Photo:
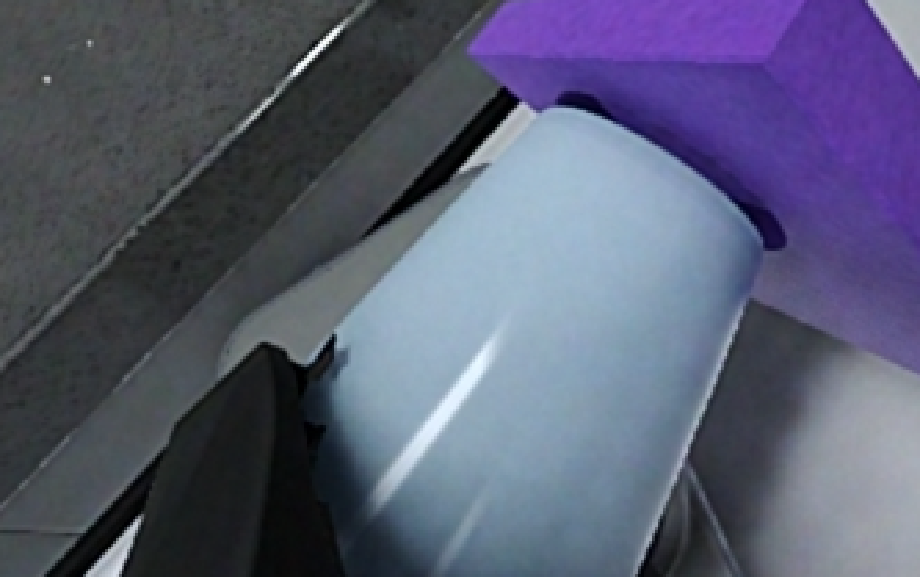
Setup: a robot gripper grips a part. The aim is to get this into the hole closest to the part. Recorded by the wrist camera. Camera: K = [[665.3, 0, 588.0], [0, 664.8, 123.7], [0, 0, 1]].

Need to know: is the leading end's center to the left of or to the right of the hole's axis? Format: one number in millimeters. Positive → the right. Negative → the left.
-1.6
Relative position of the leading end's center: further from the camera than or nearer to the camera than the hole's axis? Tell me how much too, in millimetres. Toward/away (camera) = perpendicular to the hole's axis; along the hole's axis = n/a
Hard to tell from this view: probably between 10.0 mm nearer and 2.0 mm further. I'd look again from closer, or from another side.
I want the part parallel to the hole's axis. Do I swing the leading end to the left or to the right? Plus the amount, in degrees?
0 degrees
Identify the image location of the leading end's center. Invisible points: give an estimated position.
(651, 181)
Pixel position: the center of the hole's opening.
(664, 174)
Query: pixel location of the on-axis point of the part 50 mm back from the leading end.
(514, 389)
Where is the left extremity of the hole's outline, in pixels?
(556, 102)
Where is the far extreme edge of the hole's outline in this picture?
(649, 195)
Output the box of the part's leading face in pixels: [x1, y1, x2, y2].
[546, 102, 767, 255]
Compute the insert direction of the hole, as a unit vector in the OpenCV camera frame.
[0.56, -0.79, 0.23]
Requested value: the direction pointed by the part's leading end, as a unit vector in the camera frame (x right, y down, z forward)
[0.56, -0.79, 0.25]
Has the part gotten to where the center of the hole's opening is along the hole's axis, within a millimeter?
no
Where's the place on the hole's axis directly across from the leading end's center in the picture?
(653, 191)
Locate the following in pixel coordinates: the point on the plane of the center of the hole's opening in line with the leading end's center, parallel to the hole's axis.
(662, 164)
